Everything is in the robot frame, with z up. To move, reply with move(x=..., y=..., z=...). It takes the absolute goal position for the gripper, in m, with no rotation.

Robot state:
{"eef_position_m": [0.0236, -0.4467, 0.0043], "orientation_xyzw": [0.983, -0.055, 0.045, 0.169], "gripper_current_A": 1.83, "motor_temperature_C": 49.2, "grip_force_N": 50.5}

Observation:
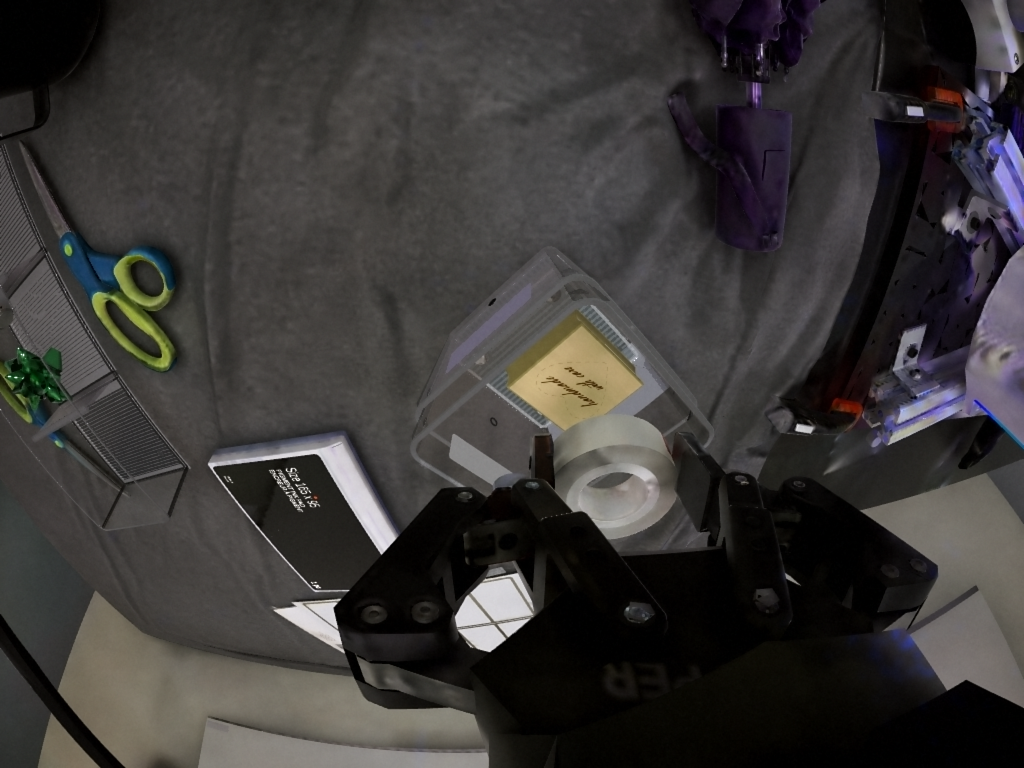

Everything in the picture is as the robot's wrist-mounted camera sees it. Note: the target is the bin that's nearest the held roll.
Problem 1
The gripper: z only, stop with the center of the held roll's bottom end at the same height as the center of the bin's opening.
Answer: move(x=0.0236, y=-0.4467, z=-0.0014)
